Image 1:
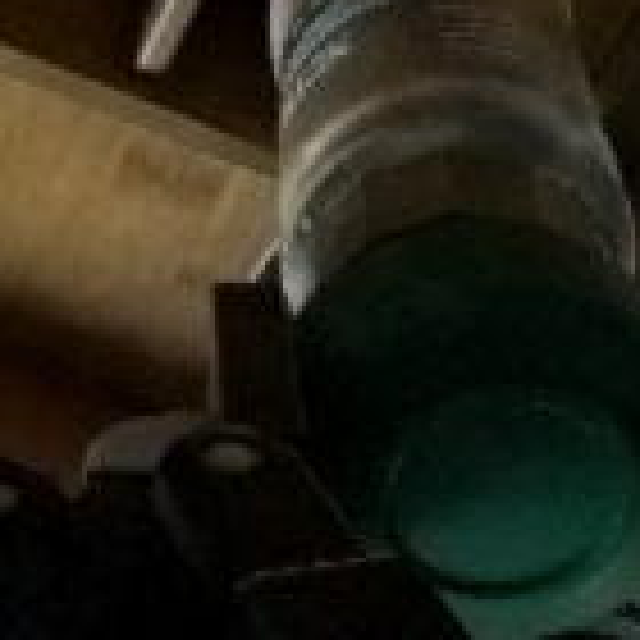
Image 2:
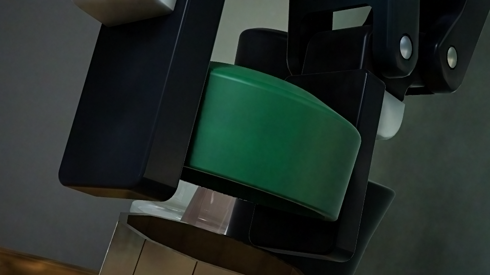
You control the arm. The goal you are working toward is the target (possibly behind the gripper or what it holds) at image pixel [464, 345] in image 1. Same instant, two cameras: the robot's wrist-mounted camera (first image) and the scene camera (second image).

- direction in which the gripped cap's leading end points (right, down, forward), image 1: [0.03, -0.44, 0.90]
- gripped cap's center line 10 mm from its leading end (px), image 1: (485, 448)
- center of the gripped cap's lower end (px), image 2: (223, 187)
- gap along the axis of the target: 10.2 mm
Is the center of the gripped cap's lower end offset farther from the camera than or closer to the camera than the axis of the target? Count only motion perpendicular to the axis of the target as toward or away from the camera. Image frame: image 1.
closer
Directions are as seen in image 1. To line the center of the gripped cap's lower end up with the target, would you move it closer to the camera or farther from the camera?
farther
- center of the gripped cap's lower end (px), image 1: (467, 392)
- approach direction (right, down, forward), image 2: [-0.33, 0.94, 0.00]
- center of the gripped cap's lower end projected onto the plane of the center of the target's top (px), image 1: (459, 331)
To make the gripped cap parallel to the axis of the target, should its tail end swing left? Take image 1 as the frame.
yes
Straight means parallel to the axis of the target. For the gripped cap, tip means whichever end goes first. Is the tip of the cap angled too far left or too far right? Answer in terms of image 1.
Too far left
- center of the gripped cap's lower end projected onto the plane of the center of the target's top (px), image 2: (204, 242)
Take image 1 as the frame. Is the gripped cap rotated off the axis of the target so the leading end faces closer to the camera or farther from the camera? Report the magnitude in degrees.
6 deg farther
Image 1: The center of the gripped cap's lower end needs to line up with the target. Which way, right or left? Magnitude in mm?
0.3 mm right
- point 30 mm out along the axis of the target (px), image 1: (491, 546)
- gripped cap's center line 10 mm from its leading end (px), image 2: (240, 133)
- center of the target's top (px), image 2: (214, 246)
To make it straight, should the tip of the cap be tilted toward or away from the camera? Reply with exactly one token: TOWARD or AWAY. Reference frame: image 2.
AWAY
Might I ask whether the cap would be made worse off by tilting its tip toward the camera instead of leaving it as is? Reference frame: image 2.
Yes
